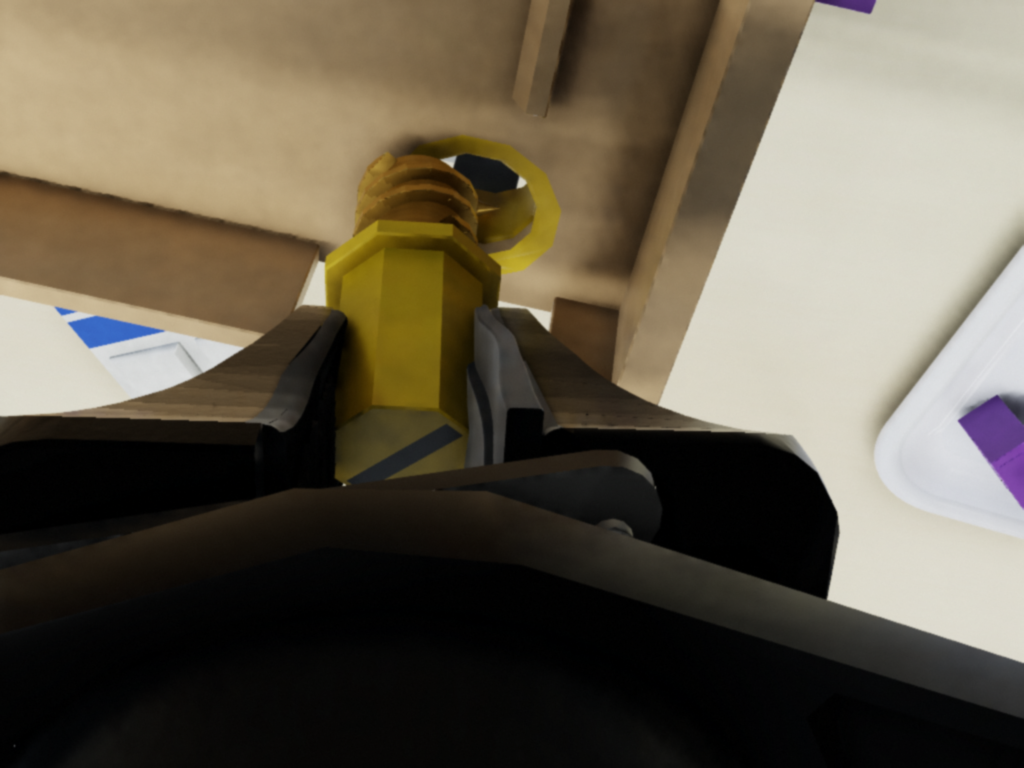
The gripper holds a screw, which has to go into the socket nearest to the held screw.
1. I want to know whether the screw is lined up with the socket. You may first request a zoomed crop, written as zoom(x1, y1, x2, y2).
zoom(190, 70, 790, 670)
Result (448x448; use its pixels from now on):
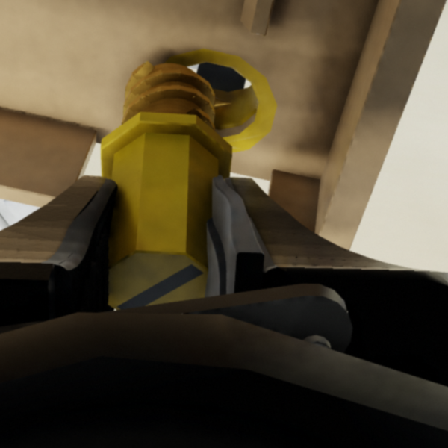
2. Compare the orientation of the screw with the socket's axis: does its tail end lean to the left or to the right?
right
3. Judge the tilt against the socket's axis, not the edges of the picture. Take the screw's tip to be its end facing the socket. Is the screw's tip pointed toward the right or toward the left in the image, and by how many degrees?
Toward the left, 9°
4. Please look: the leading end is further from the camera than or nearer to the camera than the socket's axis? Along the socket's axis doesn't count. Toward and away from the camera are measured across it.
nearer
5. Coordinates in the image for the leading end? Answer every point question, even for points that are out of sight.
[170, 90]
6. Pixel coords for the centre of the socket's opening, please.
[211, 104]
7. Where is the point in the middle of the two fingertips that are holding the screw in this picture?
[162, 235]
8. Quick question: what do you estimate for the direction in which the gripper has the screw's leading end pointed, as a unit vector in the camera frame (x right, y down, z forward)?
[-0.02, -0.74, 0.67]
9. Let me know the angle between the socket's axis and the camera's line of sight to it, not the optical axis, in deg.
39 degrees
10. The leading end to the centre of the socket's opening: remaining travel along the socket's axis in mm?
4 mm
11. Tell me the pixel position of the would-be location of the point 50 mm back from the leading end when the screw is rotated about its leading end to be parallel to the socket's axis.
[113, 270]
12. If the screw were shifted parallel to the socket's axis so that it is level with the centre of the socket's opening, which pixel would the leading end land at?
[173, 79]
